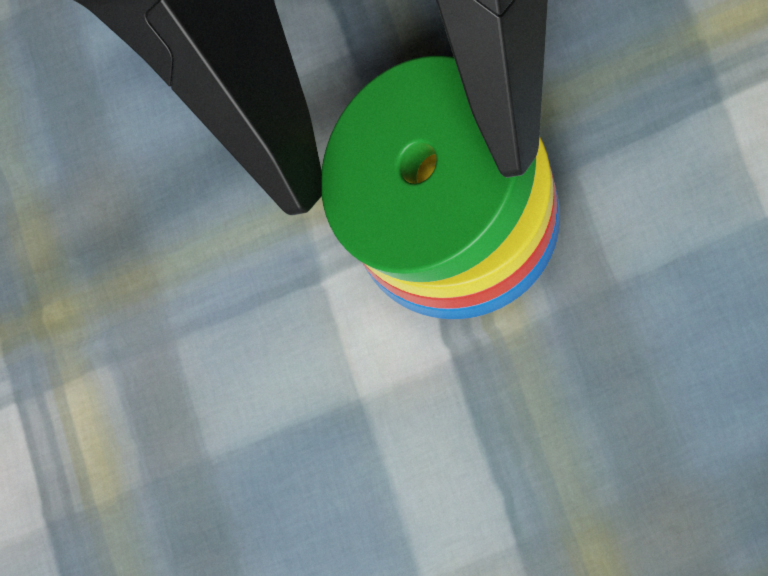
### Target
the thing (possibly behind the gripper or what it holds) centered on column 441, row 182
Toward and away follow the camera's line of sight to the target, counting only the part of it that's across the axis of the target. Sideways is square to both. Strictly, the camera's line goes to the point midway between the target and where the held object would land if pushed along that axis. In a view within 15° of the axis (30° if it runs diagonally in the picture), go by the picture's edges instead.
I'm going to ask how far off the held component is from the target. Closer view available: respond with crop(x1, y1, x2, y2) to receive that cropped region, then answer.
crop(290, 0, 720, 430)
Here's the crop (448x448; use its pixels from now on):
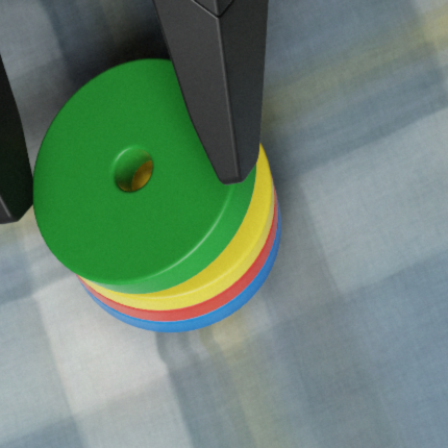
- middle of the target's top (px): (157, 190)
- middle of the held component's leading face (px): (152, 181)
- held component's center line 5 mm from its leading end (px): (139, 173)
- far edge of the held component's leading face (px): (119, 86)
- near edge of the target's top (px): (198, 291)
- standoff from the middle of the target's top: 12.2 mm
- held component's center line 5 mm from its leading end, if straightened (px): (148, 172)
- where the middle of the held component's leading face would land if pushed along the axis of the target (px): (161, 203)
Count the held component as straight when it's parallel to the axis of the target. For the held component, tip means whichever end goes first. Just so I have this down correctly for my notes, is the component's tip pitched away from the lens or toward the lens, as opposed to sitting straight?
Toward
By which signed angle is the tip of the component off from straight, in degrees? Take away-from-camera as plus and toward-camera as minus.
-8°
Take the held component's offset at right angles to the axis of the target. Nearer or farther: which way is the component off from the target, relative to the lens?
Nearer
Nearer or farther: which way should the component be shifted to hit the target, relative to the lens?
Farther
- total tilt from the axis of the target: 21°
